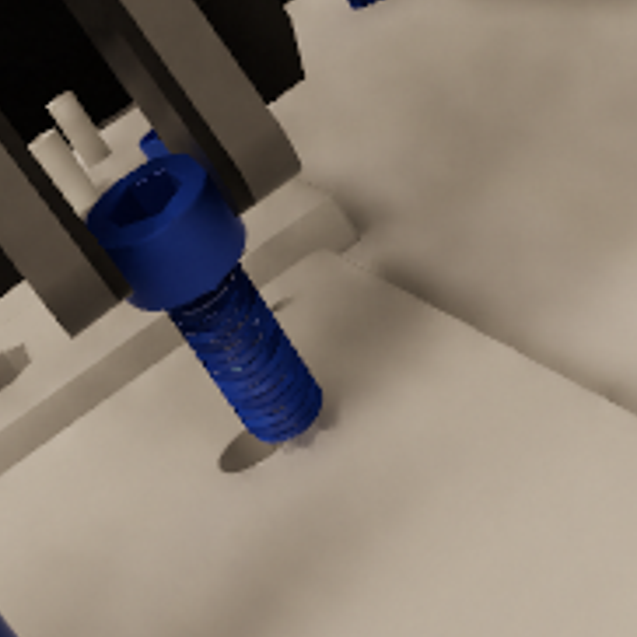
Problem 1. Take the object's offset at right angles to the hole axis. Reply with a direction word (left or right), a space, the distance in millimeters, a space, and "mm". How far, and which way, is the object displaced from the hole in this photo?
right 4 mm
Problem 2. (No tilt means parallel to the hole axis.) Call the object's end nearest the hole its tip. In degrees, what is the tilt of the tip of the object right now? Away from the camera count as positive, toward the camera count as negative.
+15°
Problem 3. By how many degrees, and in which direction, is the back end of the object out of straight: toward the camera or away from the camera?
15°, toward the camera
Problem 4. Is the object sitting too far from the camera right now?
No
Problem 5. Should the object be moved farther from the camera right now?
Yes
